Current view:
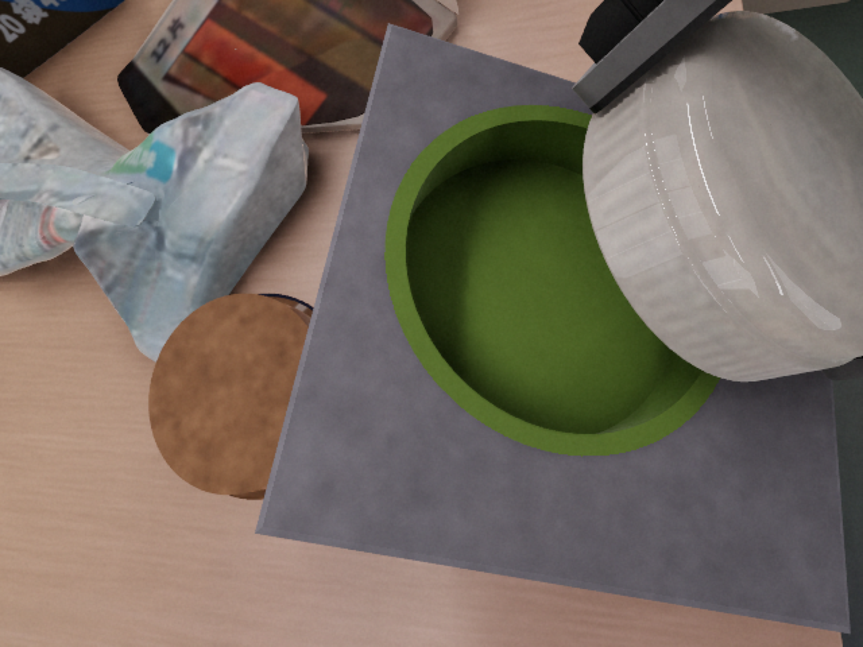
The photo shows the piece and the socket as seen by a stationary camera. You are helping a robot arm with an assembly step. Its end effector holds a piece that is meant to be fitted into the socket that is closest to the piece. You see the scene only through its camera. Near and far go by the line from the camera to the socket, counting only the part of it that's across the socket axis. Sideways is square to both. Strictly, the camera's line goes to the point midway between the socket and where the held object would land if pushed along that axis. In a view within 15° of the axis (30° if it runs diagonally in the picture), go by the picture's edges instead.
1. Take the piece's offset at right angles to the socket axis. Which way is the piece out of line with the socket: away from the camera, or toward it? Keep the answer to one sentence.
It is out of line away from the camera.
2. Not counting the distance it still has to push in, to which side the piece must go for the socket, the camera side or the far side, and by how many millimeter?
To the camera side, 25.8 mm.
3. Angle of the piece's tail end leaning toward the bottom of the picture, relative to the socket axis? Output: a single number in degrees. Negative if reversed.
9
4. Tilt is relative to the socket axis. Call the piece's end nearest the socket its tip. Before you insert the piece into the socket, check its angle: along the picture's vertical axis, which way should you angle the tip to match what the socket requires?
Down
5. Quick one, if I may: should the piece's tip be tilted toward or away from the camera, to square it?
Away
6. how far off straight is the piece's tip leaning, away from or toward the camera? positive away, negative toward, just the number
-12°
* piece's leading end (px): (706, 222)
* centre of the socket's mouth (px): (571, 263)
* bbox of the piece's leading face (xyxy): [580, 79, 807, 382]
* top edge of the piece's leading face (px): (621, 83)
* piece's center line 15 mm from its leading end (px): (775, 189)
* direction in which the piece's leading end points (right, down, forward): [-0.45, 0.26, 0.85]
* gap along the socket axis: 11.2 mm
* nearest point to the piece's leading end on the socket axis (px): (596, 242)
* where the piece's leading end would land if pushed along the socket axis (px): (673, 244)
